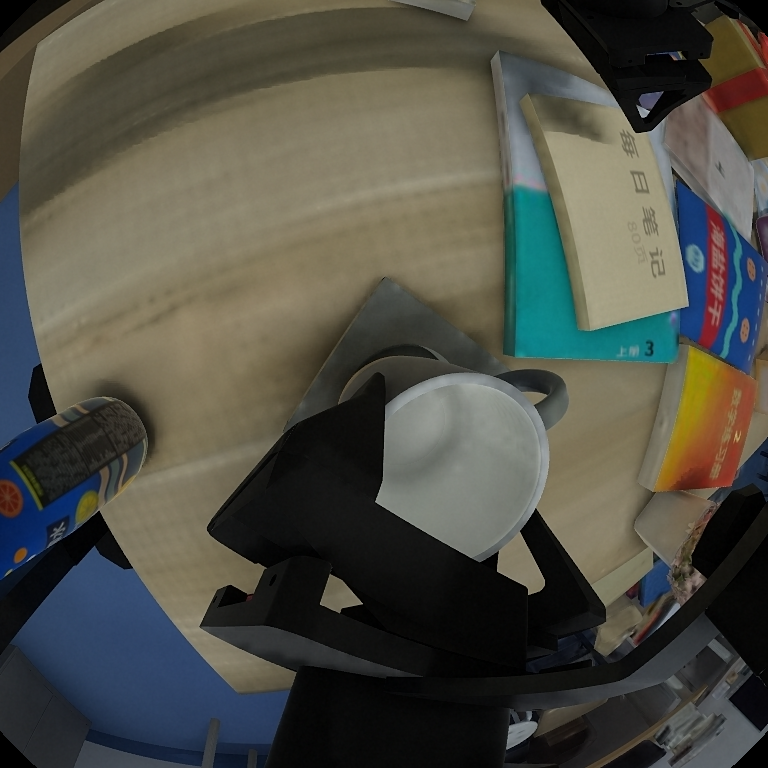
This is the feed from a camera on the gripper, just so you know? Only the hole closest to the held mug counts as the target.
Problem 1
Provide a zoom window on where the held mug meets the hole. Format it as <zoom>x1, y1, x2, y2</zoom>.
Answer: <zoom>210, 320, 450, 560</zoom>
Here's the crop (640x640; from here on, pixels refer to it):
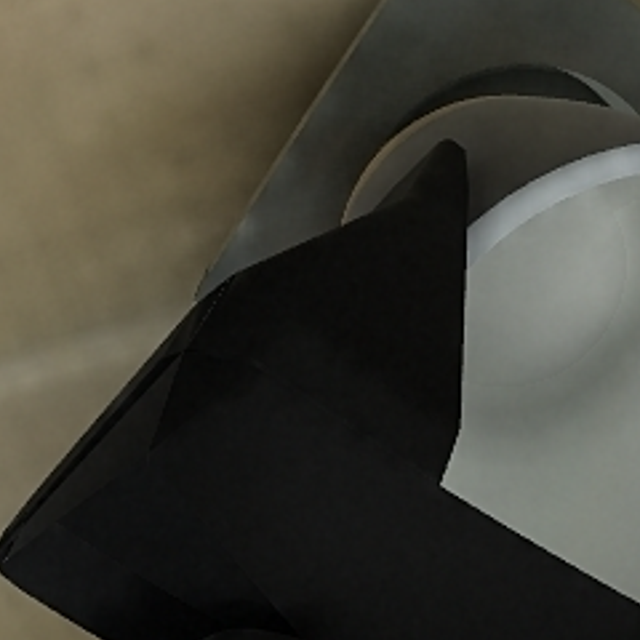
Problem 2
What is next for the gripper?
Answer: Move the held mug 6.9 mm right and 4.2 mm up in the image. Then guide it straight in.
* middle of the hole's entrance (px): (520, 230)
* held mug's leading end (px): (495, 255)
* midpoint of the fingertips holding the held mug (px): (626, 318)
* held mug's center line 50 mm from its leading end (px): (549, 322)
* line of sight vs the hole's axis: 18°
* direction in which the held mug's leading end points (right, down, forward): [-0.16, -0.16, 0.97]
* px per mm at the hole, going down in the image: 4.1
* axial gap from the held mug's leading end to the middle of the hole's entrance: 6.3 mm
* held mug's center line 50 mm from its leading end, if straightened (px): (543, 325)
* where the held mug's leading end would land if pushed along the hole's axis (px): (491, 248)
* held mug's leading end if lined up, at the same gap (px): (525, 236)
